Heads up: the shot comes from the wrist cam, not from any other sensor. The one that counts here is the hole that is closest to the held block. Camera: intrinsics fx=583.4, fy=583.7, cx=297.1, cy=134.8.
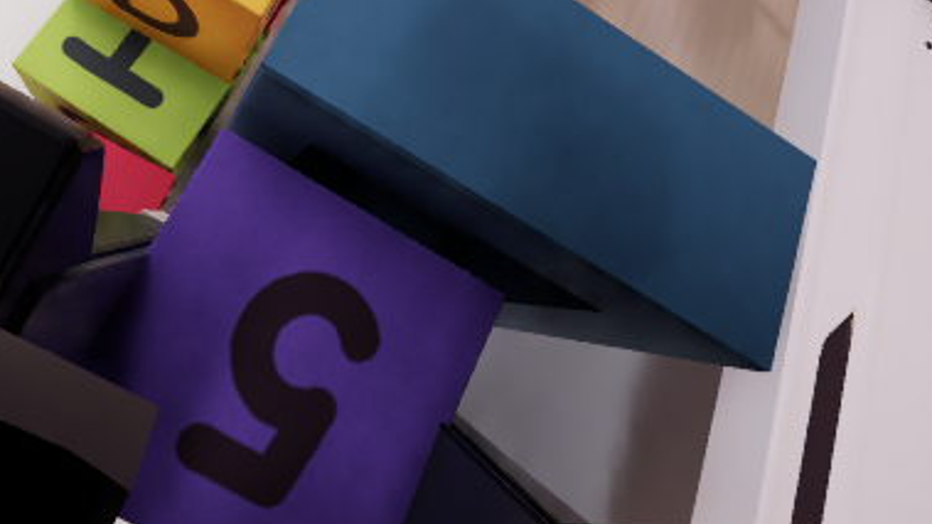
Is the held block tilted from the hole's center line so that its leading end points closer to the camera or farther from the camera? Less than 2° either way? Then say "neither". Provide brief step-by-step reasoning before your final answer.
If it were straight, the held block would be seen about 78° from end-on
It's seen about 82° from end-on
Its back end leans 82 - 78 = 4° farther from the camera, so its leading end points closer to the camera
Final answer: Closer
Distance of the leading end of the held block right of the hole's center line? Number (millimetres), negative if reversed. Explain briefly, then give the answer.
Leading end at [326, 216], hole at [394, 237]
Gap along the axis ≈ 2.3 mm
Pushed straight in, it lands at [331, 205]
Its miss has a component of 70.2 px left
Scale that way ≈ 5.38 px/mm
Offset = 70.2 / 5.38 = 13.0 mm
Final answer: -13.0
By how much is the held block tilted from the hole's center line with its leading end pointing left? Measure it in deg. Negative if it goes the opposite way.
-1
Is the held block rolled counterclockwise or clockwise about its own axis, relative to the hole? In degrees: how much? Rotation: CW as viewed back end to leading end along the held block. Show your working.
Across its leading end, its midline runs from [211, 148] to [436, 280]
Matched to the hole, that would run from [211, 148] to [436, 280]
So it's rolled about 0°
Final answer: 0°
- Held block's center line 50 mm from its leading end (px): [187, 476]
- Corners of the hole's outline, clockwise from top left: [253, 187], [315, 140], [603, 312], [442, 296]
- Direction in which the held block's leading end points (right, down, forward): [0.48, -0.85, 0.23]
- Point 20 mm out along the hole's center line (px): [348, 338]
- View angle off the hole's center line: 77°
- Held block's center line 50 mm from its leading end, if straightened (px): [189, 485]
